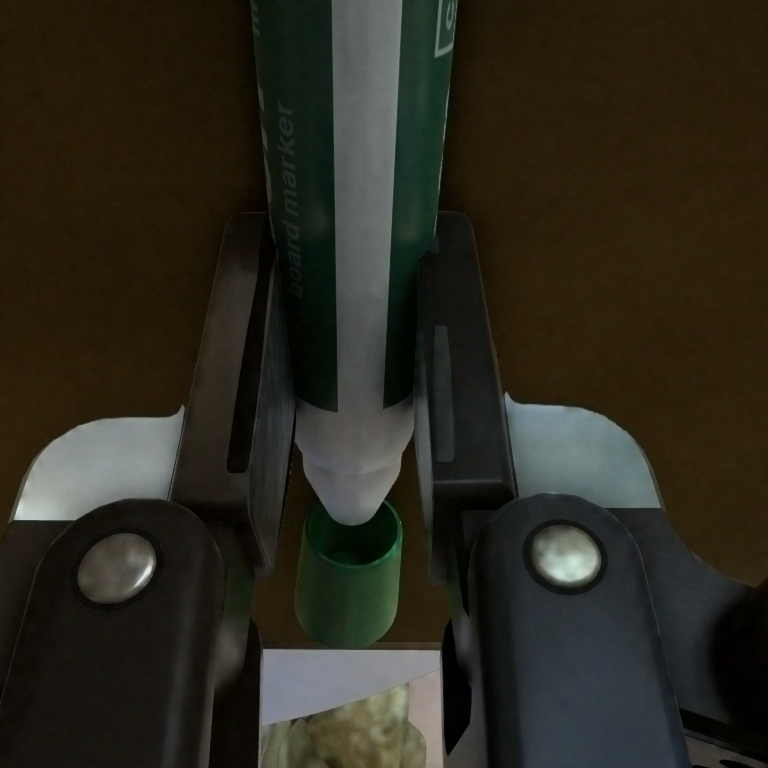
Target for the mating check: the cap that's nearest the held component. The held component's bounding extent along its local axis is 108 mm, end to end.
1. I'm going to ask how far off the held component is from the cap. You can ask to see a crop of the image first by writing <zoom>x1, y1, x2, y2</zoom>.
<zoom>190, 180, 600, 590</zoom>
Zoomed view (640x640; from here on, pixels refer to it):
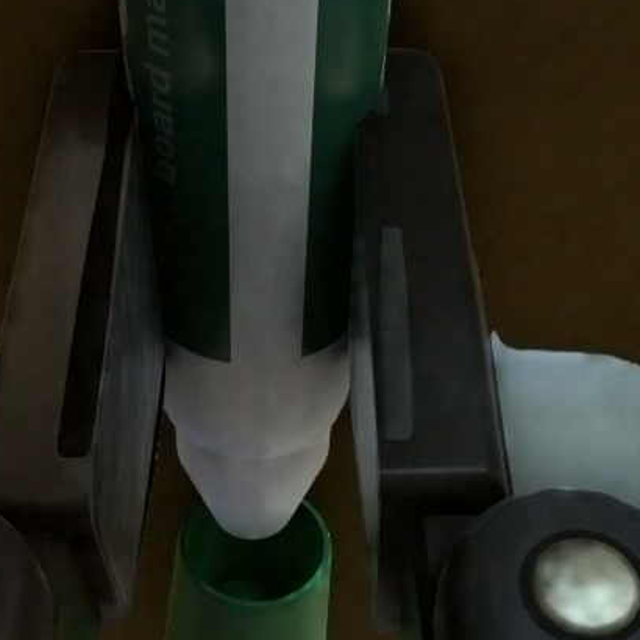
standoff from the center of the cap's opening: 0.0054 m
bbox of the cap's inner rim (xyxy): [185, 486, 324, 601]
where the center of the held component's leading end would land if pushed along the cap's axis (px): (249, 539)
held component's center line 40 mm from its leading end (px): (255, 170)
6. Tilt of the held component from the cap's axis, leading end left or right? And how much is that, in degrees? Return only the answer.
right, 3°
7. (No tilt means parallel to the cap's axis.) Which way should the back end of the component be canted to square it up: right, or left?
It should be canted right.
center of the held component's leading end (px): (252, 506)
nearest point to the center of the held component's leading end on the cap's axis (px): (258, 508)
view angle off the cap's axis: 37°
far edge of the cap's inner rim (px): (260, 486)
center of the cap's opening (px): (255, 541)
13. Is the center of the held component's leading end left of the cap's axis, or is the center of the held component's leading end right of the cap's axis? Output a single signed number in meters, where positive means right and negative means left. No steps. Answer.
-0.0006
